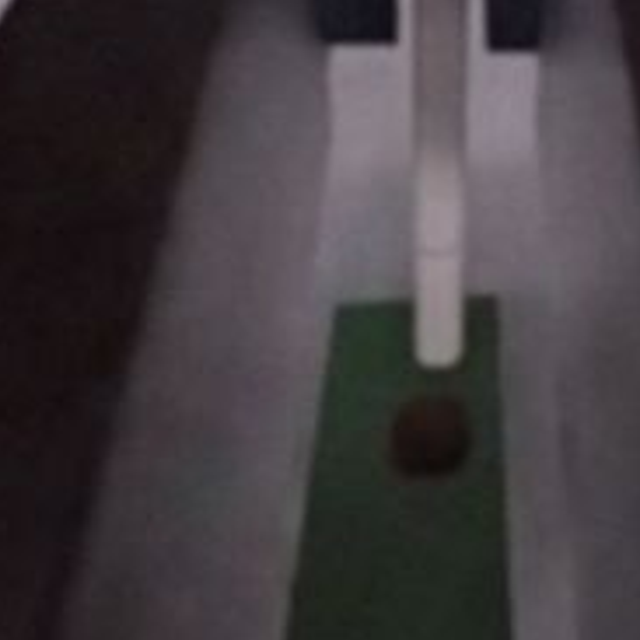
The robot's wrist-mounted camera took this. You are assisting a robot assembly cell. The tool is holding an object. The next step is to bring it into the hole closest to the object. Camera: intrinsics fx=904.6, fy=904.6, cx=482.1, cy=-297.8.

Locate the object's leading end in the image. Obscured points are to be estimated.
(438, 344)
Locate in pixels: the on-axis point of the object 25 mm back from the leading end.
(439, 236)
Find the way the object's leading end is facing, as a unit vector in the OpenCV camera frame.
[-0.02, 0.91, 0.42]
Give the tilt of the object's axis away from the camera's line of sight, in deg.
30
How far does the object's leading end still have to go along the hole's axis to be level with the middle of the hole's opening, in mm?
15.8 mm
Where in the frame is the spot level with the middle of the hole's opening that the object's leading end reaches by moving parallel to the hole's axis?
(444, 424)
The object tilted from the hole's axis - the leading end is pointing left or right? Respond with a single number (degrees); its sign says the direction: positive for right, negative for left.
-3
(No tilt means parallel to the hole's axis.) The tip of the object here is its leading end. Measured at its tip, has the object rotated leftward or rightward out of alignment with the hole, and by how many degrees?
Leftward, 3°
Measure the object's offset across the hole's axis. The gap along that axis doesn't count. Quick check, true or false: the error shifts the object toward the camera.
False
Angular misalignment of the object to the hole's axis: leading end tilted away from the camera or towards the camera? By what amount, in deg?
11° away
